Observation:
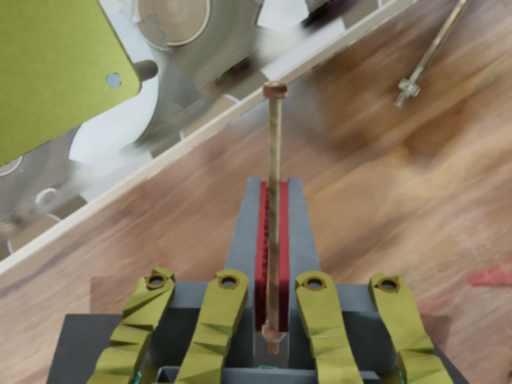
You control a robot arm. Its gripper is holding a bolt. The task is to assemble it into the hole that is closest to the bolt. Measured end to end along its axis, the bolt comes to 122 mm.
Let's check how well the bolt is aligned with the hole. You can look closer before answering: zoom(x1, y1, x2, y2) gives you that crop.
zoom(200, 244, 340, 384)
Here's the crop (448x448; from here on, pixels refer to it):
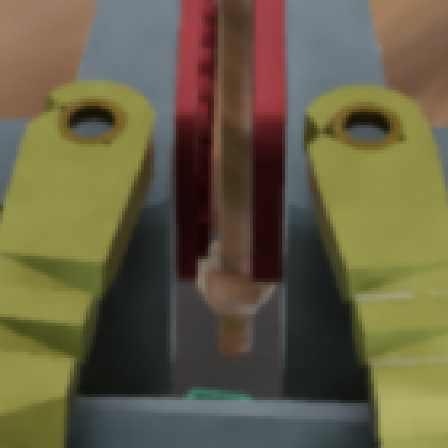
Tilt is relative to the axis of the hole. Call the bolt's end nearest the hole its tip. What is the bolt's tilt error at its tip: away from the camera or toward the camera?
The tip is off by 12° away from the camera.
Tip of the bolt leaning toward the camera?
No
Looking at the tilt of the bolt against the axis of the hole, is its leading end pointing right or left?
right
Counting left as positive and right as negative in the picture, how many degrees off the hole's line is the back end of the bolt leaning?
6°
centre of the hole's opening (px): (220, 421)
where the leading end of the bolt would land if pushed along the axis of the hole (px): (221, 441)
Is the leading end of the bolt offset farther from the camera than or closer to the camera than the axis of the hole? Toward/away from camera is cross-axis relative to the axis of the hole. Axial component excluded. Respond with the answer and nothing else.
closer
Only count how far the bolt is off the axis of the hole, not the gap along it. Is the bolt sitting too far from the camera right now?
No
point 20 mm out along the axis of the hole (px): (237, 298)
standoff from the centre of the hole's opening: 16 mm
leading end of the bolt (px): (235, 345)
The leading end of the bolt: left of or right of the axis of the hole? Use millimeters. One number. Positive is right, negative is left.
+1
